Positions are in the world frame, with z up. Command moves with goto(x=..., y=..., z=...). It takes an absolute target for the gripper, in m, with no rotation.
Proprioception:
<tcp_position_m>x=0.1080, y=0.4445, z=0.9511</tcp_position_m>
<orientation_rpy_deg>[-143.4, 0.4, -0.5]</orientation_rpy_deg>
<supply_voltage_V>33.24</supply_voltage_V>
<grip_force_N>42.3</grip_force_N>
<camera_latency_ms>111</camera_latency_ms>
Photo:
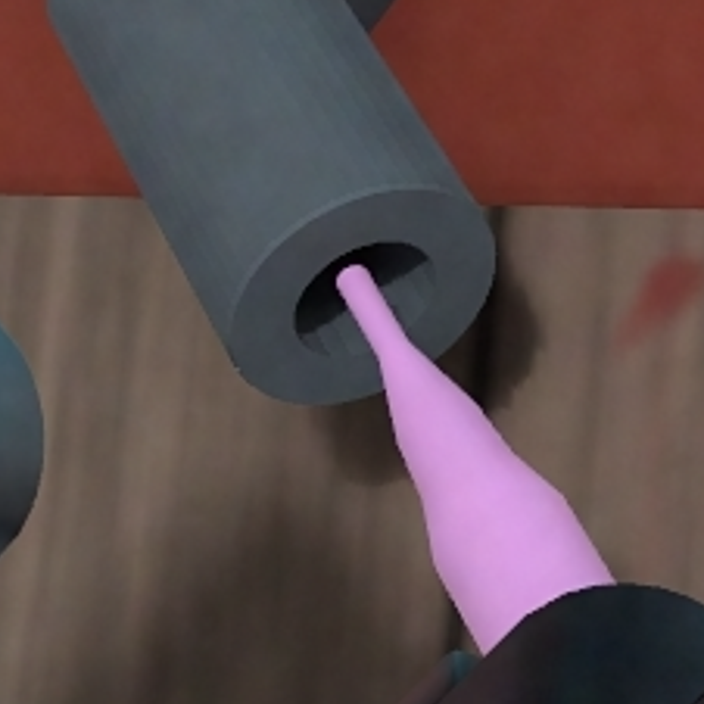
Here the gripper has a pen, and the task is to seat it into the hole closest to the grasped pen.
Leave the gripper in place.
goto(x=0.1080, y=0.4445, z=0.9511)
